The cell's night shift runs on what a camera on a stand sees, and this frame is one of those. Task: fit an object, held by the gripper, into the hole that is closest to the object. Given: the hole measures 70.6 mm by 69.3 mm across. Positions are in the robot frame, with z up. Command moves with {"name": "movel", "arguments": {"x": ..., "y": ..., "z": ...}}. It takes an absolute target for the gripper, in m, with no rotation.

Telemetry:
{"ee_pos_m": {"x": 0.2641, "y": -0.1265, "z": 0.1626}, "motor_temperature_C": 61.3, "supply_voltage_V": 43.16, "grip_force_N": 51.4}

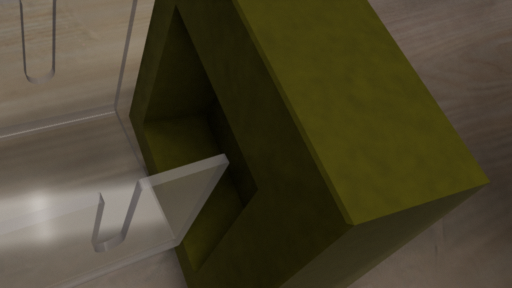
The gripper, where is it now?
{"x": 0.2641, "y": -0.1265, "z": 0.1626}
